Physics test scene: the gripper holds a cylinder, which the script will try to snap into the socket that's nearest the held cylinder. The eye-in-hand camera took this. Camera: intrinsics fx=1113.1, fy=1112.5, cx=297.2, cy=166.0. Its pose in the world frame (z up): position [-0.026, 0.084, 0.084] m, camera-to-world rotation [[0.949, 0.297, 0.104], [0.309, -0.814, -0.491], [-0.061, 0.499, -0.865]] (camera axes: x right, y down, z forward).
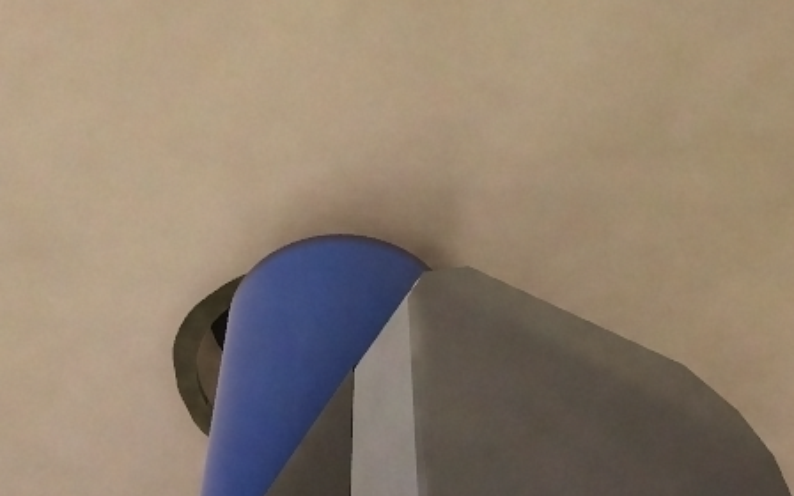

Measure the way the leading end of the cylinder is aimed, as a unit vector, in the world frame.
[-0.02, 0.01, -1.00]
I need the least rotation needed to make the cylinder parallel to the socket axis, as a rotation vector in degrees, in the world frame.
[0, -1, 0]
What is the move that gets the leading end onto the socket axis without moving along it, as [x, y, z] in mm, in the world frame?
[0.5, -10.1, 0.0]
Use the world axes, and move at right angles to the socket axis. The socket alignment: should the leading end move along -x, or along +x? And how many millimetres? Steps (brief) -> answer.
Move right ≈ -2.3 mm, along [0.96, 0.27, 0.00]
Move to the far side ≈ 9.9 mm, along [0.27, -0.96, 0.00]
x: -2.3 × 0.96 + 9.9 × 0.27 = 0.5 mm
=> 0.5 mm +x
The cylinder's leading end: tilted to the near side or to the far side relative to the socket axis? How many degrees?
1 deg to the near side
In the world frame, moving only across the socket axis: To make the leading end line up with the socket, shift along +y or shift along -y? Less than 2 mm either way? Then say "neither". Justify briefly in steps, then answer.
Move right ≈ -2.3 mm, along [0.96, 0.27, 0.00]
Move to the far side ≈ 9.9 mm, along [0.27, -0.96, 0.00]
y: -2.3 × 0.27 + 9.9 × -0.96 = -10.1 mm
=> -y
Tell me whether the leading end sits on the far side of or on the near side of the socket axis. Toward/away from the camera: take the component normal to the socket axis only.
near side
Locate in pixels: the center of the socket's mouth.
[307, 376]
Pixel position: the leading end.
[341, 323]
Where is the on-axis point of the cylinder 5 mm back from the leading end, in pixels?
[340, 370]
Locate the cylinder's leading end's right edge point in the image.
[455, 330]
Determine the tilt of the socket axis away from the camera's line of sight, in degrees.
41
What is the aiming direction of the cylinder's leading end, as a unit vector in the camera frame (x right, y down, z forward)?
[0.05, -0.51, 0.86]
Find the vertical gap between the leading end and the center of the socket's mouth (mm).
5.6
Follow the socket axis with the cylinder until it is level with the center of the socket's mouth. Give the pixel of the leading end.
[343, 277]
